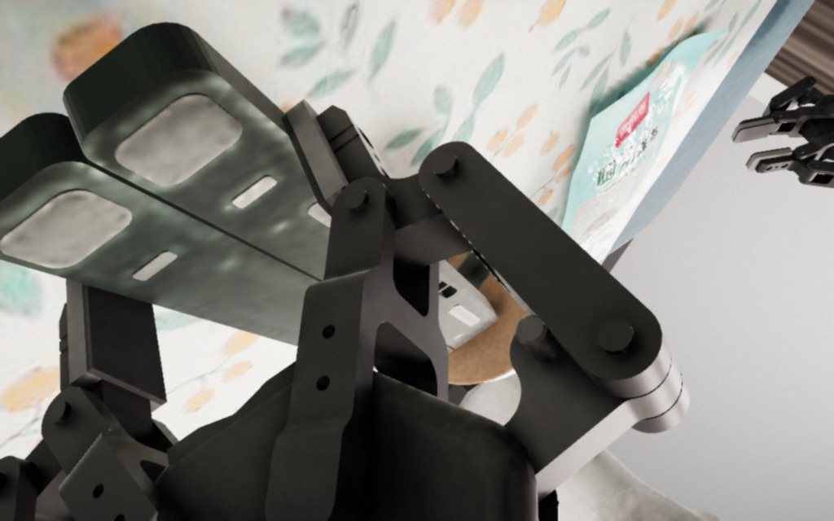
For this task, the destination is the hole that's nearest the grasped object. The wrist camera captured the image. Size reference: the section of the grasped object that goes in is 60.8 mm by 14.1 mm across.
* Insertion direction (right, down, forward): [0.40, 0.11, 0.91]
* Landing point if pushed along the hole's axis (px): [452, 339]
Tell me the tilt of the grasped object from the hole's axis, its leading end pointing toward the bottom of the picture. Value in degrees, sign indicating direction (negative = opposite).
9
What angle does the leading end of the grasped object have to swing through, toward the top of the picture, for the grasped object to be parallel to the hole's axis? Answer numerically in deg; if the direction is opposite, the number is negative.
9
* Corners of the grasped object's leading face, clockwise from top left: [402, 356], [483, 301], [496, 321], [414, 376]
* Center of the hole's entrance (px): [459, 287]
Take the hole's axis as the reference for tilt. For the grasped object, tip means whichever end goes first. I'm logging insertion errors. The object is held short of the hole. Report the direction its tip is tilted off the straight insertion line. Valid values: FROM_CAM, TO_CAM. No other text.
FROM_CAM
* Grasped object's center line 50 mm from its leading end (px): [420, 323]
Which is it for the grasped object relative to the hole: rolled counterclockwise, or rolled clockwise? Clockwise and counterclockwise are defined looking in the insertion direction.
Clockwise
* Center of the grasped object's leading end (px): [448, 339]
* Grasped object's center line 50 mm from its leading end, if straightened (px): [411, 338]
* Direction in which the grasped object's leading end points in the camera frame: [0.32, 0.25, 0.91]
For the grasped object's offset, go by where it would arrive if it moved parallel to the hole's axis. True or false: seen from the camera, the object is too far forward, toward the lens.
False
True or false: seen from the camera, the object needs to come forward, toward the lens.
True
